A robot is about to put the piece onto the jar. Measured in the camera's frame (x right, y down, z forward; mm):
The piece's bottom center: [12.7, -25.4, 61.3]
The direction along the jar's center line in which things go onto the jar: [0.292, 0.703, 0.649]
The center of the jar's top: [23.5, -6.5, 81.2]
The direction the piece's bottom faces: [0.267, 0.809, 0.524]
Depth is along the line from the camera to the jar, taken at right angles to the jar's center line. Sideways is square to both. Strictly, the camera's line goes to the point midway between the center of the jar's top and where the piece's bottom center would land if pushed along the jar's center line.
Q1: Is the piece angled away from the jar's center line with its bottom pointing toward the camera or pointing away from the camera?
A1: Toward
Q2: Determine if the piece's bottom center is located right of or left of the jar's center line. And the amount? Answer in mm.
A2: 2.1 mm left
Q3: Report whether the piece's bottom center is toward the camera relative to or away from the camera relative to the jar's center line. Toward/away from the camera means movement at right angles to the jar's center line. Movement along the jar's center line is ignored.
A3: Toward
